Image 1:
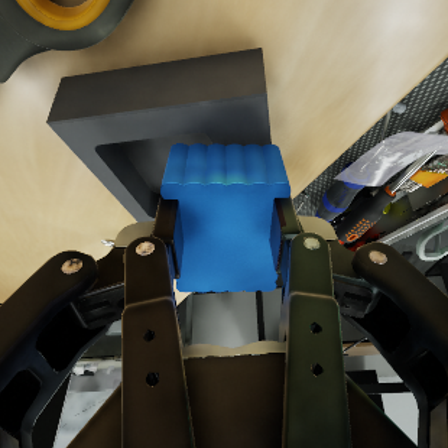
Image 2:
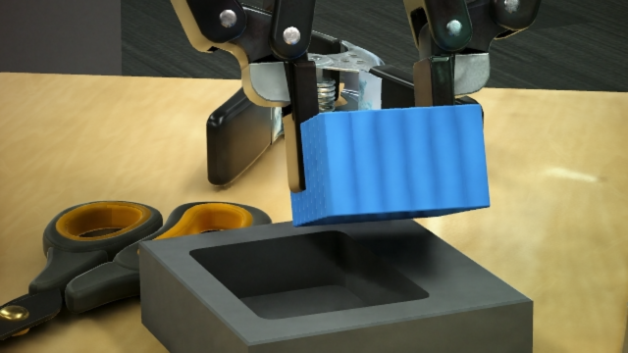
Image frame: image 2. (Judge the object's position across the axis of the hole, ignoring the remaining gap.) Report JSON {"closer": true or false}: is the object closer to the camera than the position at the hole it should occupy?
{"closer": false}
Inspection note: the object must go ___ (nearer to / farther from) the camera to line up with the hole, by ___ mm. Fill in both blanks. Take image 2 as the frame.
Nearer to, 9.2 mm
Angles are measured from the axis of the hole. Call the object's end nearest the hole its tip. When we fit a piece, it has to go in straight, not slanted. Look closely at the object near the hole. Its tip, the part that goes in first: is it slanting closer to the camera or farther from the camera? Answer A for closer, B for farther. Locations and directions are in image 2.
A
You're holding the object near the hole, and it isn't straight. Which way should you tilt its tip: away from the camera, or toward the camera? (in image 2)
away
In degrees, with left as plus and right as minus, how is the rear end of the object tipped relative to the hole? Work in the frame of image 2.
+3.4°
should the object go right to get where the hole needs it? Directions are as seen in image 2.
no
